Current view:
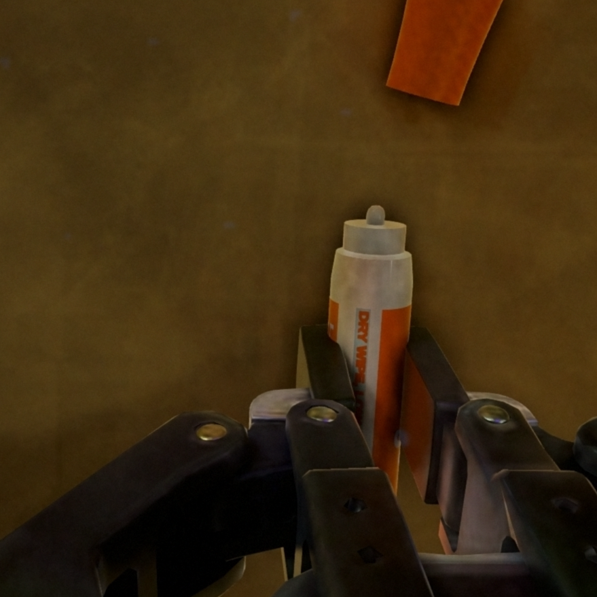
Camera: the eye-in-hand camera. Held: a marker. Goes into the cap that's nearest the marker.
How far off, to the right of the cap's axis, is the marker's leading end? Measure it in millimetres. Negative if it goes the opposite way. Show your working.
Leading end at [376, 205], cap at [422, 95]
Gap along the axis ≈ 23.1 mm
Pushed straight in, it lands at [412, 94]
Its miss has a component of 9.9 px to the left
Scale that way ≈ 5.01 px/mm
Offset = 9.9 / 5.01 = 2.0 mm
Final answer: -2.0
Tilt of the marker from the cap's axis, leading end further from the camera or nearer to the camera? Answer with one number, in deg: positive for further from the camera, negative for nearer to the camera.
+3
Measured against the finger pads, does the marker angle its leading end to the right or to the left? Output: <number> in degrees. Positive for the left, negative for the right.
0
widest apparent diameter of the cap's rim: 68 px
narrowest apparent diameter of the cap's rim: 3 px
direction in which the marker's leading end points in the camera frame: [0.03, -0.98, -0.22]
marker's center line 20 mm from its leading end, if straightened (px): [348, 293]
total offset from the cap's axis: 8.8 mm
